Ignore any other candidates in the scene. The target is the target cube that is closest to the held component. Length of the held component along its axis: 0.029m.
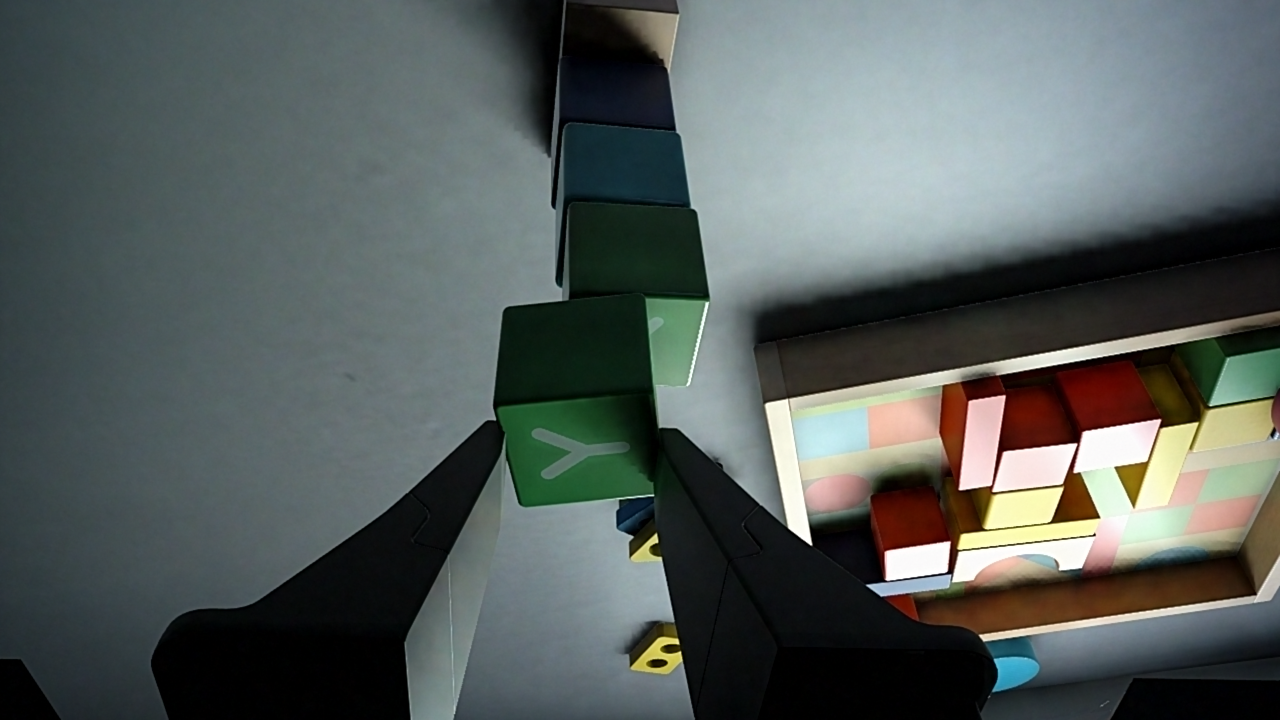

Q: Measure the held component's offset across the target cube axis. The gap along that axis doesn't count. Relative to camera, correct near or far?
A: Far
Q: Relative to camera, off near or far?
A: Near
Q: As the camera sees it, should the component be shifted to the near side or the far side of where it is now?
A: the far side
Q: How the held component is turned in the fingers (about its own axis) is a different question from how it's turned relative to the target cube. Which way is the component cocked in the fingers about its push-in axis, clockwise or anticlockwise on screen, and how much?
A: anticlockwise, 11°
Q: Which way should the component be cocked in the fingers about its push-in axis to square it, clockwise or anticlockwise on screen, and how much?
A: clockwise, 11°
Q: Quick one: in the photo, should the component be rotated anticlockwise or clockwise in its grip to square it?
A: It should be rotated clockwise in its grip.
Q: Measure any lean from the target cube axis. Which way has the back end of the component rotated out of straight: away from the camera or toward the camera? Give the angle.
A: Toward the camera, 8°
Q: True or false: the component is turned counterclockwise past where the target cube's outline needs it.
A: True
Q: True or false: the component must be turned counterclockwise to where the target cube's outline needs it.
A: False
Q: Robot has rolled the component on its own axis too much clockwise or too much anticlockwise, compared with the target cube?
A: anticlockwise
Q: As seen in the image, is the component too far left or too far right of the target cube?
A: Too far left
